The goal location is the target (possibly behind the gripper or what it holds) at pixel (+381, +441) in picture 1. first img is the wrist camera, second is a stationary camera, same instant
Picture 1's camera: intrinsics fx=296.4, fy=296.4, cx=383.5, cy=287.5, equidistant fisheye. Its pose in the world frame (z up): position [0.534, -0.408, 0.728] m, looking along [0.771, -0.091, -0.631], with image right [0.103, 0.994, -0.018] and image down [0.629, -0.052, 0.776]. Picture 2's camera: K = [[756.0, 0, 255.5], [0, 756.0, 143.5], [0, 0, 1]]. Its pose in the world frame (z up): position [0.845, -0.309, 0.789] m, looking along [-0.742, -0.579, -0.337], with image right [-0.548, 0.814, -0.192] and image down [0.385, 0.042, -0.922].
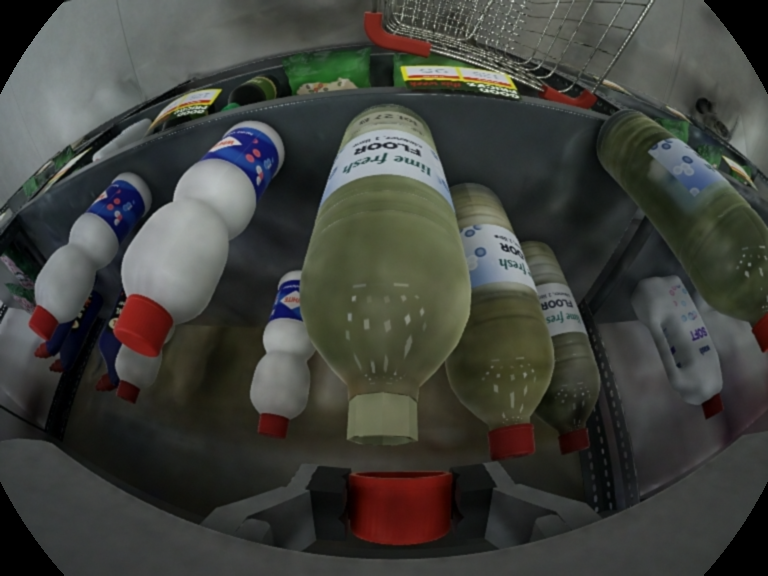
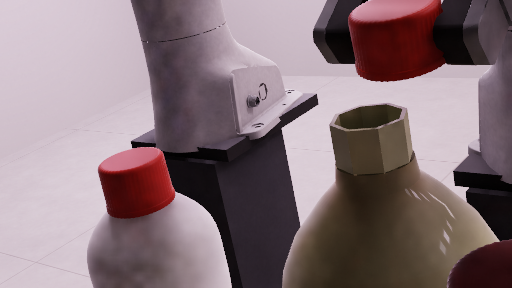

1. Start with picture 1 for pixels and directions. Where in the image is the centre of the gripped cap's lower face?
(400, 474)

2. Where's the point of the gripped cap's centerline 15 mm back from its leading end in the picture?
(400, 520)

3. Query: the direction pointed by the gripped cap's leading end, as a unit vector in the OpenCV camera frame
[0.01, -0.85, 0.53]

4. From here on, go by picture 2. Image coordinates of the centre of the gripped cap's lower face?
(403, 61)

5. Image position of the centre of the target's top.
(367, 116)

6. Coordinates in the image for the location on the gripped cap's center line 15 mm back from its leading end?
(395, 17)

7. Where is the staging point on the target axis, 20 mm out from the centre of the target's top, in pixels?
(358, 56)

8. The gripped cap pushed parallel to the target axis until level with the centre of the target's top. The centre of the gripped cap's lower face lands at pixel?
(408, 100)

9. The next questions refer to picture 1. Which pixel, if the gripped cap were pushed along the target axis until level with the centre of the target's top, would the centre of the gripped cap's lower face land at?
(400, 432)

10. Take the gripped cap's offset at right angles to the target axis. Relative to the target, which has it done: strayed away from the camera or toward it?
toward

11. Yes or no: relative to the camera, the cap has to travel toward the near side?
No

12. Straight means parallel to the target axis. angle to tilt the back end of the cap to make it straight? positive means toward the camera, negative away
+7°

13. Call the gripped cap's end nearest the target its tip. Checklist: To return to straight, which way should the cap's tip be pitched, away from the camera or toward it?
The tip should be pitched 7° away from the camera.

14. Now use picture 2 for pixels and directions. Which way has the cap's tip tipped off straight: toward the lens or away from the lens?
Away from the lens, by 6°.

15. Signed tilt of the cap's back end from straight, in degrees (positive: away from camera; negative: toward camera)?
-6°
